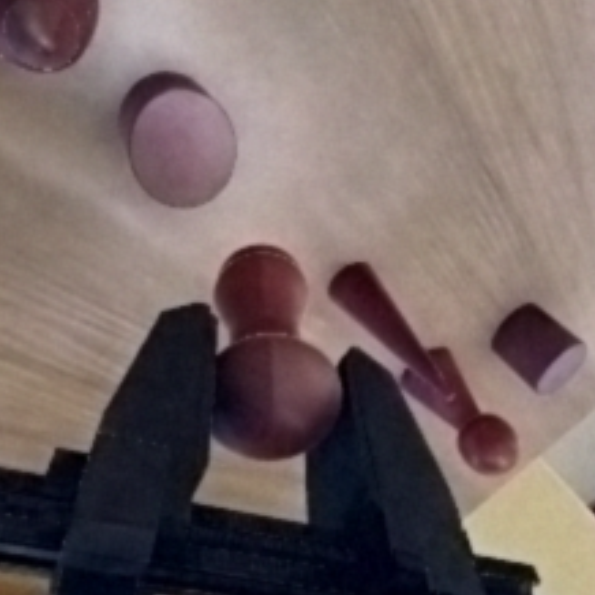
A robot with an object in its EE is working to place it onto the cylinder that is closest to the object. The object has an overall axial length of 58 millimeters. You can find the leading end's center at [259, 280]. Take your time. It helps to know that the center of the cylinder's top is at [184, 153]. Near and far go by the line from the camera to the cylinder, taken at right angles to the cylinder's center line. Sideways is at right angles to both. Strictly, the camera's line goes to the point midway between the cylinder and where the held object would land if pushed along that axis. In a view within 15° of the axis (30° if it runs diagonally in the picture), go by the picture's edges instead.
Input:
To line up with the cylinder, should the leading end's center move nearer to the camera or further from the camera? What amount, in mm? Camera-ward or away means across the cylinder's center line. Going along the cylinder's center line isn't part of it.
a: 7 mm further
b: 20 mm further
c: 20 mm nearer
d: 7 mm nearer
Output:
c
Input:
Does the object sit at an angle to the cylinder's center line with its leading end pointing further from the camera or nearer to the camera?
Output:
Further
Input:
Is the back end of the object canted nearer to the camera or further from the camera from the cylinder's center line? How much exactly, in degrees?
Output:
Nearer, 16°
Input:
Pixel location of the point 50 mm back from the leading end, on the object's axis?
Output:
[272, 411]
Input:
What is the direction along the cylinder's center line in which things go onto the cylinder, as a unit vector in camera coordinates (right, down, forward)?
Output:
[-0.40, -0.55, 0.73]
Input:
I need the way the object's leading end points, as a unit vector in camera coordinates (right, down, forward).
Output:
[-0.07, -0.48, 0.88]
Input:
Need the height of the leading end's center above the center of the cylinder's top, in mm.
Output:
45 mm
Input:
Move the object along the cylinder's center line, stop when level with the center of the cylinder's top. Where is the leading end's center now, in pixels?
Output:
[208, 202]
